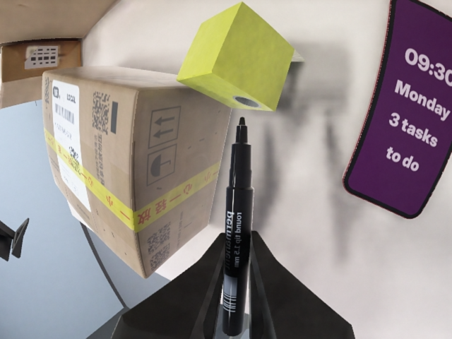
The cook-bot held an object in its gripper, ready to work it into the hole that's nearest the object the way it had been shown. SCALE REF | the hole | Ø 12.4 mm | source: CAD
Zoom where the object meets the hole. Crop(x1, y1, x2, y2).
crop(190, 80, 310, 200)
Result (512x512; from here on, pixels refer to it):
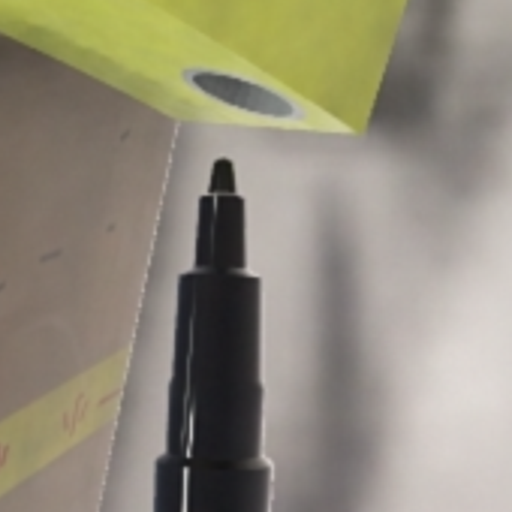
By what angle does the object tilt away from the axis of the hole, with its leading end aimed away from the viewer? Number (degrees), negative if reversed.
1.7
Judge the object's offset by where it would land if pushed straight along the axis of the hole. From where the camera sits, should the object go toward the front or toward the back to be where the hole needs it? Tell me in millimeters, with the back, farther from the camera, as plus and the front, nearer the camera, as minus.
-4 mm
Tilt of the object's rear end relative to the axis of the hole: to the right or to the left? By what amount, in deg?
17.5 degrees right
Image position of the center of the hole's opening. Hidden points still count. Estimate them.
[243, 95]
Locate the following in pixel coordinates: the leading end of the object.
[223, 153]
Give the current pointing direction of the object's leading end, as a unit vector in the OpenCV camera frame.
[0.03, -1.00, -0.05]
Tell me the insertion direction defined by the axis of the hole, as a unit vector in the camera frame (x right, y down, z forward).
[0.33, -0.94, -0.08]
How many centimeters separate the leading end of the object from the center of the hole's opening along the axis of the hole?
0.7 cm
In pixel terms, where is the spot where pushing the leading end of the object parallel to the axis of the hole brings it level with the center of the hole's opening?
[241, 103]
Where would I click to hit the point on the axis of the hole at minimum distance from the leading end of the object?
[225, 147]
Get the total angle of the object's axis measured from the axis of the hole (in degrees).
17.6
